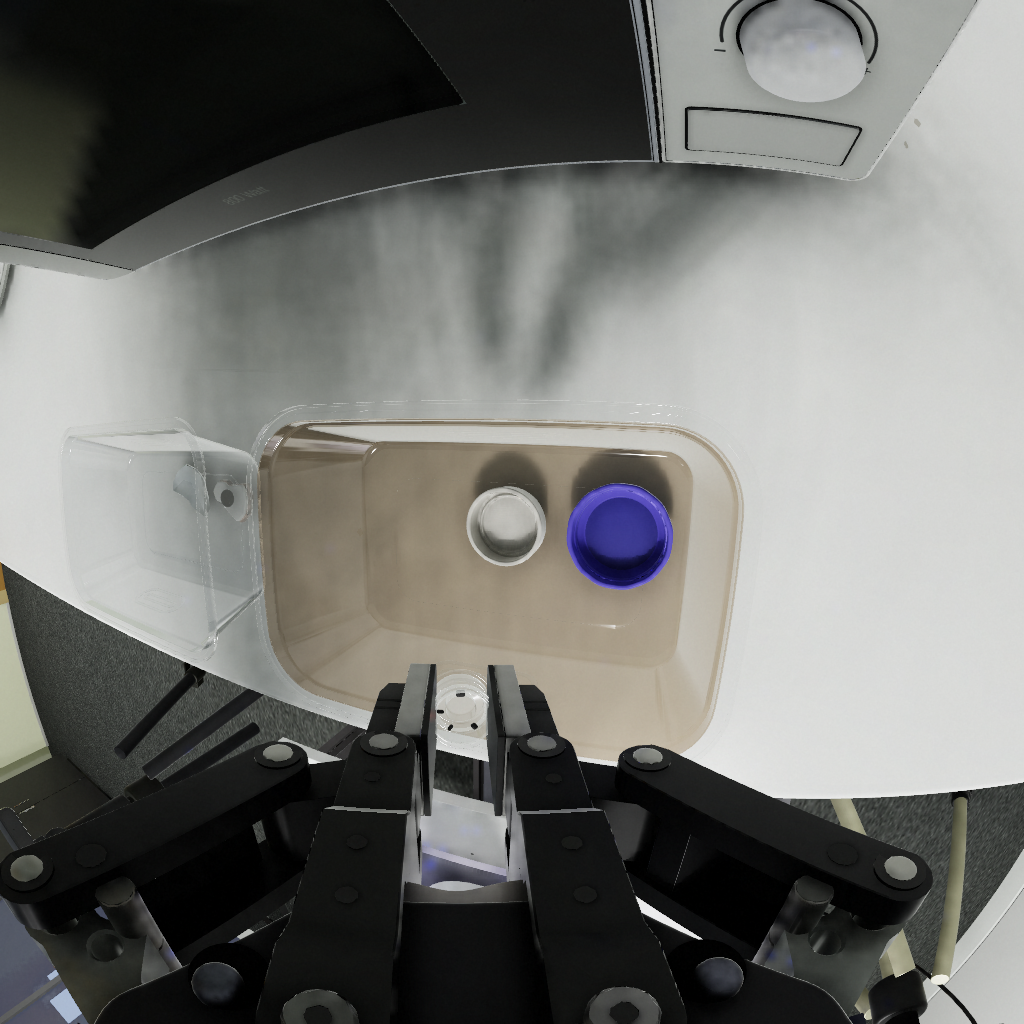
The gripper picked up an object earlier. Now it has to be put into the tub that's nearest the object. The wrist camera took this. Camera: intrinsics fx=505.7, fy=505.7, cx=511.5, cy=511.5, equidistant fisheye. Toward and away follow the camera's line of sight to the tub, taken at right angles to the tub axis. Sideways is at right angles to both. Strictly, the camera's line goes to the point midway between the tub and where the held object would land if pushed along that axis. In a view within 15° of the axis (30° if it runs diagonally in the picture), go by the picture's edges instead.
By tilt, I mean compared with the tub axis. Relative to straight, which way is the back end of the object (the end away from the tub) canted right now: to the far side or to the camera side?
Camera side
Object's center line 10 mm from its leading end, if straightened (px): (444, 716)
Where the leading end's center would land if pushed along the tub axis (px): (487, 666)

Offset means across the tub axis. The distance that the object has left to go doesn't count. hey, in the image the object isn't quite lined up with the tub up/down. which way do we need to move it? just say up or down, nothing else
up
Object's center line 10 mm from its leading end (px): (462, 716)
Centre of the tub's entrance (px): (454, 591)
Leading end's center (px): (459, 699)
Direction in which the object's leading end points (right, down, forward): [-0.16, -0.09, 0.98]
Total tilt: 27 degrees
